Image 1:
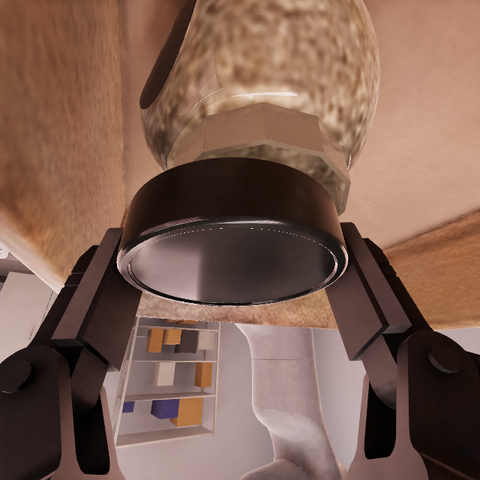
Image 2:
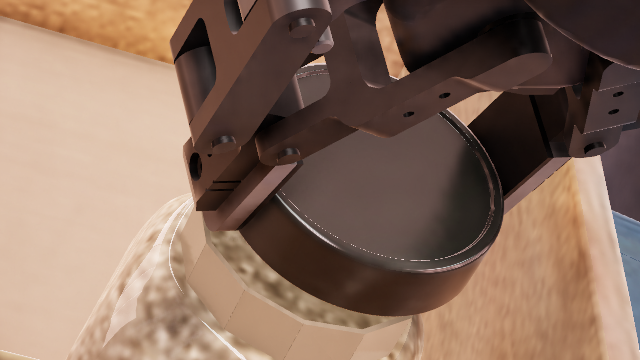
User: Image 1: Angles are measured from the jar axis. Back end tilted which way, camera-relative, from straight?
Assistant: Toward the camera.
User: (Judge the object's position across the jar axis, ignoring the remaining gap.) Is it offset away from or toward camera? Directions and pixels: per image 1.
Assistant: Away
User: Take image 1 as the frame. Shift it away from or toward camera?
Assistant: Toward
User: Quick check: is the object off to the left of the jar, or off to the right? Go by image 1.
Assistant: It's off to the left.
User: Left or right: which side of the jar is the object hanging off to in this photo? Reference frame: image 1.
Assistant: left
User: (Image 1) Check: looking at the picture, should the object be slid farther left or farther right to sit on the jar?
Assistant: Farther right
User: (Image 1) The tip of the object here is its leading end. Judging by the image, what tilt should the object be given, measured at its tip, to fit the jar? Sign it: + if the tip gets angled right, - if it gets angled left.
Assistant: 2°
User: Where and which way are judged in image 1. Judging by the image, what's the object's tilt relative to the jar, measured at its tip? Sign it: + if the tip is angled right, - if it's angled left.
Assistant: -2°
